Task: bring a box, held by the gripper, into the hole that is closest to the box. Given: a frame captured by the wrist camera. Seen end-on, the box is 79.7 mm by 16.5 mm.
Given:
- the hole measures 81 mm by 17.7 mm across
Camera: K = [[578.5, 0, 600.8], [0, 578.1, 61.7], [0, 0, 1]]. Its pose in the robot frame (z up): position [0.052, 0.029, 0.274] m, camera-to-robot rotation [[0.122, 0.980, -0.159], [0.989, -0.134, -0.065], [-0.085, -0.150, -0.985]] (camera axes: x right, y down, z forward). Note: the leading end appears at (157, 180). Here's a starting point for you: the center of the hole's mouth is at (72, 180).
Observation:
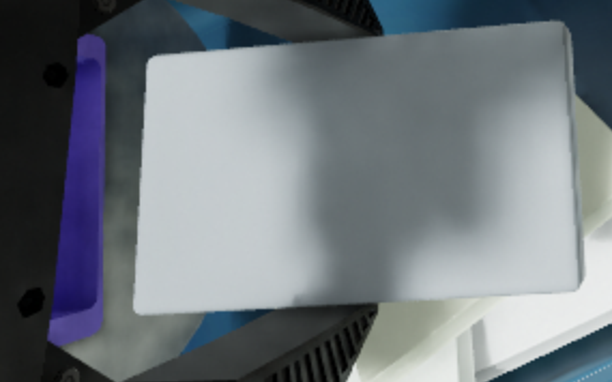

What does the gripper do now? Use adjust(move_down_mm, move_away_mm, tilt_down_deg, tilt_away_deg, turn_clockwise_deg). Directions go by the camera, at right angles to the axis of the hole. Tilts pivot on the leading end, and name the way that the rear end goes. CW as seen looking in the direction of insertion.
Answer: adjust(-3.4, -5.0, -3, 0, 0)

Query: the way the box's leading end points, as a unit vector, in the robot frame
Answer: [-0.05, -1.00, 0.00]

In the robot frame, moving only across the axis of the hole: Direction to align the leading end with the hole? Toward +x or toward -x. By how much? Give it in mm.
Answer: 3.0 mm -x

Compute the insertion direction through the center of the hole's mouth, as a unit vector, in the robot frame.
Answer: [0.00, -1.00, 0.00]

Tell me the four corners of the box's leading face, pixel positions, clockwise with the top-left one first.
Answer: (144, 56), (182, 63), (171, 302), (129, 316)

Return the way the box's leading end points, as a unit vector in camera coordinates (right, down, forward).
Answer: [-0.99, 0.08, 0.07]

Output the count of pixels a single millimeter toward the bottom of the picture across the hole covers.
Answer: 3.2

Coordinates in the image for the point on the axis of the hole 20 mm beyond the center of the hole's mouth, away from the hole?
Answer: (132, 173)

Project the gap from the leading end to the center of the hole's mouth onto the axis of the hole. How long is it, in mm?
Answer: 24.0 mm

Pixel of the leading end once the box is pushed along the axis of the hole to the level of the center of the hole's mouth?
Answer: (88, 189)

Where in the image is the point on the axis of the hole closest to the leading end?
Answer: (144, 171)
